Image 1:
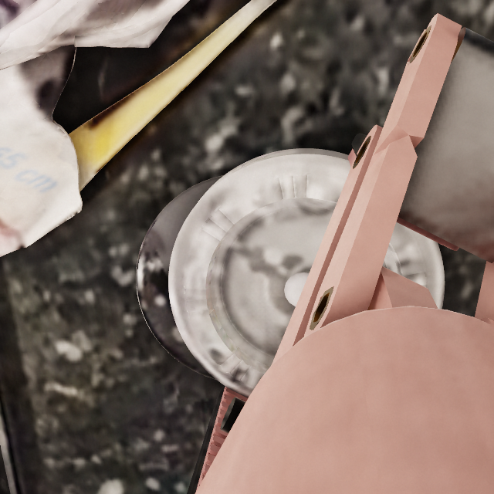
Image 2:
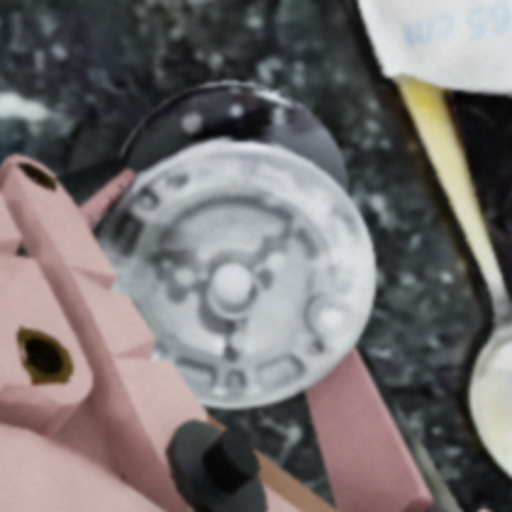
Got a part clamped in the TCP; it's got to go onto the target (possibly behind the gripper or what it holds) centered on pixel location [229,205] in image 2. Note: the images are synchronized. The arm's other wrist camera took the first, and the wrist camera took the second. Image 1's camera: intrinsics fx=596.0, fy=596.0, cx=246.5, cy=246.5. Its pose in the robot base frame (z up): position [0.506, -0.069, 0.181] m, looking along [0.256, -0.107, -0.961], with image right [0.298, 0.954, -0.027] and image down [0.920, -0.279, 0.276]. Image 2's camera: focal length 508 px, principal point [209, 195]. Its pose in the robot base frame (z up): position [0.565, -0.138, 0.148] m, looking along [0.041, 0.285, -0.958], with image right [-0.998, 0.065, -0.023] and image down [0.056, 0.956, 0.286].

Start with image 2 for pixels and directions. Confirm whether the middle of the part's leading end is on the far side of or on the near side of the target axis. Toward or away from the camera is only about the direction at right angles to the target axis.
far side

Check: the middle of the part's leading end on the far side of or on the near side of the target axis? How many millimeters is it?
18 mm to the far side

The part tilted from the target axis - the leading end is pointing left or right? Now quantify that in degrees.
0.1° right

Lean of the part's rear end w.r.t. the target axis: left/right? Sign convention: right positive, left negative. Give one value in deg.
-0.1

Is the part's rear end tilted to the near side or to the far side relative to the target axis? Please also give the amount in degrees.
4.0° to the near side

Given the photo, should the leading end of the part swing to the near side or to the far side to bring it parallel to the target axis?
near side

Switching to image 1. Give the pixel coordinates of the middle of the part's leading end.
[303, 277]

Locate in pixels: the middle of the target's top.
[246, 286]

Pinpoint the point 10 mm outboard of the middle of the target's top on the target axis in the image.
[245, 298]

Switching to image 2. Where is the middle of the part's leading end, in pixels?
[231, 268]

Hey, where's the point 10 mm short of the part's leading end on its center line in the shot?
[232, 281]

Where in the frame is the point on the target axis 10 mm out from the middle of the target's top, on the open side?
[230, 216]

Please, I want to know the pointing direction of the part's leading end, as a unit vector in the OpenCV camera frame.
[0.03, -0.22, 0.98]

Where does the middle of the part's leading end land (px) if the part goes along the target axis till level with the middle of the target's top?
[231, 261]

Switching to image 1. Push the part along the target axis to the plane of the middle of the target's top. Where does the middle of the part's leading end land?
[302, 272]

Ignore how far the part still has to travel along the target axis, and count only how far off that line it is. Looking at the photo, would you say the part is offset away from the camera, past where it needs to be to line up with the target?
No

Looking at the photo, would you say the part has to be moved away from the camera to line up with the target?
Yes
